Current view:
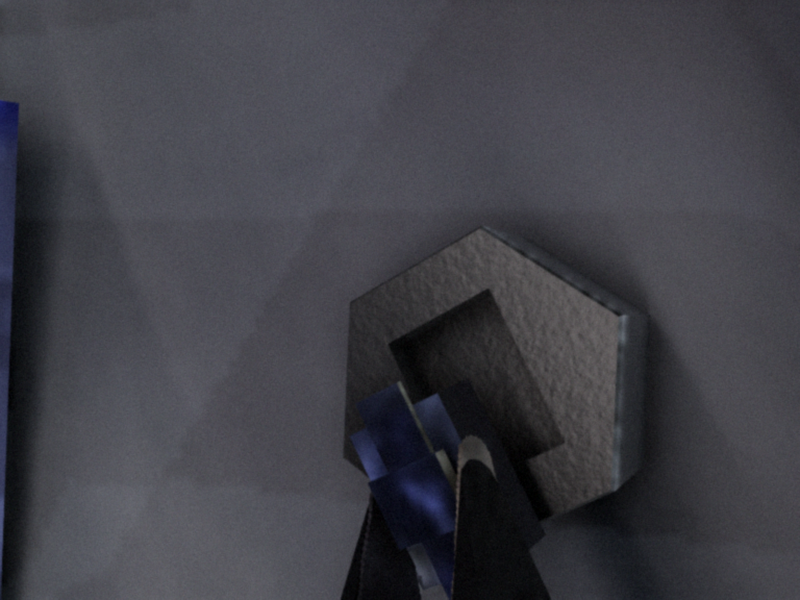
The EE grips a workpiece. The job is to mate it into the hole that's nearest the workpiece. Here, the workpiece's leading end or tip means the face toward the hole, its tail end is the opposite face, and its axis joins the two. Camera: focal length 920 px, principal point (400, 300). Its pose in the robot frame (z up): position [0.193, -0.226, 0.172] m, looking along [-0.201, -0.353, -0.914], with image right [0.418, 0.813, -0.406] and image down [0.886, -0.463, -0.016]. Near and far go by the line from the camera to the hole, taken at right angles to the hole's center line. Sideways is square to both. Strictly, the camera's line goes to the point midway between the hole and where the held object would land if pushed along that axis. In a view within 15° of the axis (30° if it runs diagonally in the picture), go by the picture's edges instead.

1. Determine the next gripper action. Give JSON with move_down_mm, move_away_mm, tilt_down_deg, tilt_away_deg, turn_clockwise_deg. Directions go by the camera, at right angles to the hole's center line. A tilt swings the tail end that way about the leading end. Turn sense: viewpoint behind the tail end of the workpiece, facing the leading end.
{"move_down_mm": -11.8, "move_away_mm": -5.0, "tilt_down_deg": -7, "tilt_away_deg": -14, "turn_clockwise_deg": -2}

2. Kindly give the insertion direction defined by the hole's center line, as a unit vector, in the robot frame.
[0.00, 0.00, -1.00]

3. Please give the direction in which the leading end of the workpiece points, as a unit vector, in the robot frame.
[-0.09, 0.25, -0.96]

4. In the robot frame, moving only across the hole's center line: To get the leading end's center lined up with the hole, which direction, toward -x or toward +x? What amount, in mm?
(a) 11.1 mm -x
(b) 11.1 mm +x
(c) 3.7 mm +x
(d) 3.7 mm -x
a

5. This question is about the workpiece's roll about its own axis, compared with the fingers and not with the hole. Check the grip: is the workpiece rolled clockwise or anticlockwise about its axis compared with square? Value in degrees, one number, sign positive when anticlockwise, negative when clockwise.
-1.0

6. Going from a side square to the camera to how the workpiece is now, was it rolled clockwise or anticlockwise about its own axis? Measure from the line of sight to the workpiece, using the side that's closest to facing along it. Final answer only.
clockwise
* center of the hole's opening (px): (472, 391)
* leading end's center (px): (460, 474)
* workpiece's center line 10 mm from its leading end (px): (425, 497)
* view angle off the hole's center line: 20.0°
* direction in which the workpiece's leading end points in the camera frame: [0.56, -0.18, 0.81]
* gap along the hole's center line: 4.2 mm
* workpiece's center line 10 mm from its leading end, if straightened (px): (436, 485)
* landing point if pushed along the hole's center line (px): (469, 470)
